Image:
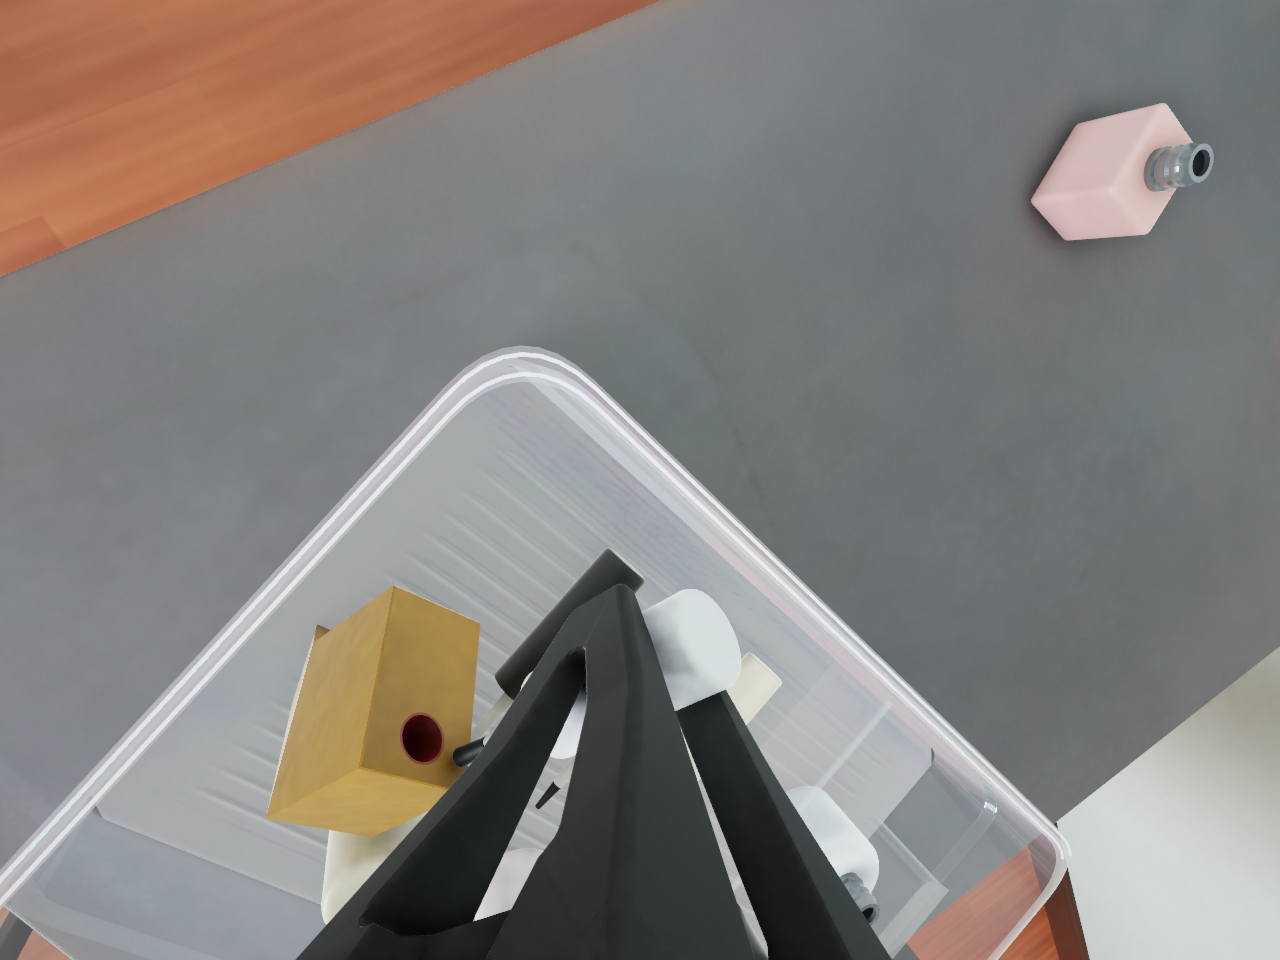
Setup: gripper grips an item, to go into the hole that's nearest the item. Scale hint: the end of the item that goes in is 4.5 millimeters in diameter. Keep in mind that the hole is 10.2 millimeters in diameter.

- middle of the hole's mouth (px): (422, 738)
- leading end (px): (460, 757)
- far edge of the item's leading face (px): (468, 753)
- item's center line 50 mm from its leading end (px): (621, 678)
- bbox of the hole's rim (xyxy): [402, 715, 441, 762]
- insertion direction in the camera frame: [-0.75, 0.50, 0.43]
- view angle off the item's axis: 39 degrees
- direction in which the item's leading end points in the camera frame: [-0.74, 0.49, 0.46]
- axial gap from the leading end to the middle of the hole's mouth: 1.8 mm
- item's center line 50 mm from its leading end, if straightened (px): (624, 675)
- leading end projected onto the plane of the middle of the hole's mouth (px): (455, 759)
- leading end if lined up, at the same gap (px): (427, 735)
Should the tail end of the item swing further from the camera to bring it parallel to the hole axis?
yes
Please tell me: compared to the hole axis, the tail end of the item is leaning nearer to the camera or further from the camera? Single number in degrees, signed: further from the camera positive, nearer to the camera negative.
-2
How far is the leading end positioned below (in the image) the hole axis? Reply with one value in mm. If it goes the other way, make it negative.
+7.5
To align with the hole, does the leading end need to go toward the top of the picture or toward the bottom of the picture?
up
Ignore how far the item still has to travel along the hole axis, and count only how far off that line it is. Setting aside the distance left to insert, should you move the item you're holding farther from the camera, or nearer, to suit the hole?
Nearer
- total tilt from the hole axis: 2 degrees
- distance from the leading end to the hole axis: 9.7 mm
